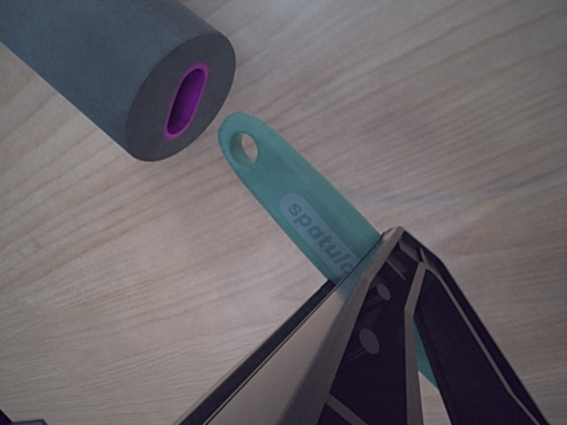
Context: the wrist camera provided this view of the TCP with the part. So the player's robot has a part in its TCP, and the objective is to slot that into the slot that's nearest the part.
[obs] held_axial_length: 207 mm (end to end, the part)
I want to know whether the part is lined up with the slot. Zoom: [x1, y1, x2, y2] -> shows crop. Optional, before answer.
[170, 0, 520, 350]
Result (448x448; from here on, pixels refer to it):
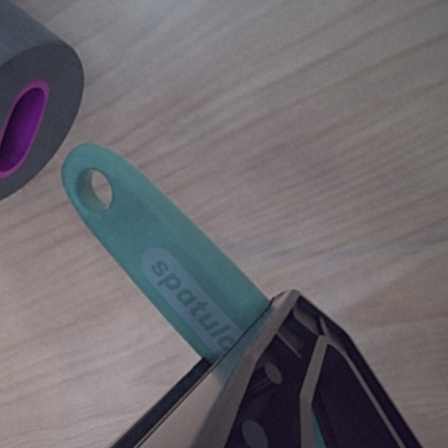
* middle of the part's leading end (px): (70, 154)
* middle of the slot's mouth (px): (20, 131)
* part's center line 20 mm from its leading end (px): (146, 235)
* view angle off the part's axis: 71.2 degrees
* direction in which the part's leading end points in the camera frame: [-0.68, -0.73, 0.06]
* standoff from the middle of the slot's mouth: 10 mm
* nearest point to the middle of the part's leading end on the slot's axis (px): (62, 166)
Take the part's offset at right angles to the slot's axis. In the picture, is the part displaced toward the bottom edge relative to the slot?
No
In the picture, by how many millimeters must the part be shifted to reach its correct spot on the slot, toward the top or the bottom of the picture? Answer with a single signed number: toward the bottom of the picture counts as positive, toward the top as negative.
+3 mm
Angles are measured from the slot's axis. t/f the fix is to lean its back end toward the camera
true
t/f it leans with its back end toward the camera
false
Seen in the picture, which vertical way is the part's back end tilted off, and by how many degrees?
Down, 7.6°
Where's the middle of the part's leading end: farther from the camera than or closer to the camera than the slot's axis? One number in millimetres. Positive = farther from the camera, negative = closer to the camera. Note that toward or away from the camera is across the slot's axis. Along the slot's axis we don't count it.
0
